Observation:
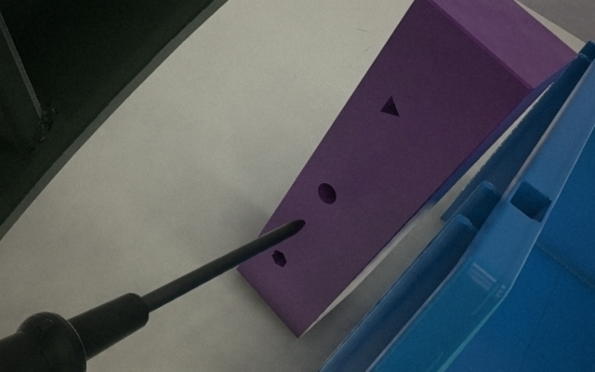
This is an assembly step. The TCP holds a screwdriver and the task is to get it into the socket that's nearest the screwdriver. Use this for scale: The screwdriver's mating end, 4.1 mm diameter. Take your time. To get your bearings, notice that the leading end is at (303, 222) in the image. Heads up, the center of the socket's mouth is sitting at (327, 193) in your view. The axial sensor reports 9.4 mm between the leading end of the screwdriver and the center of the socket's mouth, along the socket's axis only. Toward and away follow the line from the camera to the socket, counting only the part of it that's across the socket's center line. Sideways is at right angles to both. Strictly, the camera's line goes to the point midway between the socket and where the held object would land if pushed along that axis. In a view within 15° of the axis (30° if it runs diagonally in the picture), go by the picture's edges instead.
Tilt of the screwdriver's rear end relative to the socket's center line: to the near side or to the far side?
near side
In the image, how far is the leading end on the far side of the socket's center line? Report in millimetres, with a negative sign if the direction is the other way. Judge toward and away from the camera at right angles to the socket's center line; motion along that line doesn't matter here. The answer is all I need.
6
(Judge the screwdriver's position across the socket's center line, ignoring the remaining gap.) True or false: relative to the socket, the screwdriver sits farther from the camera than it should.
True
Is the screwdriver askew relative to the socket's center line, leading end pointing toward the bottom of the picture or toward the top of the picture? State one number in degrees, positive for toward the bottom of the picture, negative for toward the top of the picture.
4
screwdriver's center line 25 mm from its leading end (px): (251, 249)
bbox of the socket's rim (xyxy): [317, 182, 336, 204]
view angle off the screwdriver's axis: 40 degrees
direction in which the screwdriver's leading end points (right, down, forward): [0.57, -0.25, 0.78]
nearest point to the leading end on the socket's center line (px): (308, 205)
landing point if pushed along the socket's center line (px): (321, 210)
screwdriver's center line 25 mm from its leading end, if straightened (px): (248, 259)
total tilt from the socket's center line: 8 degrees
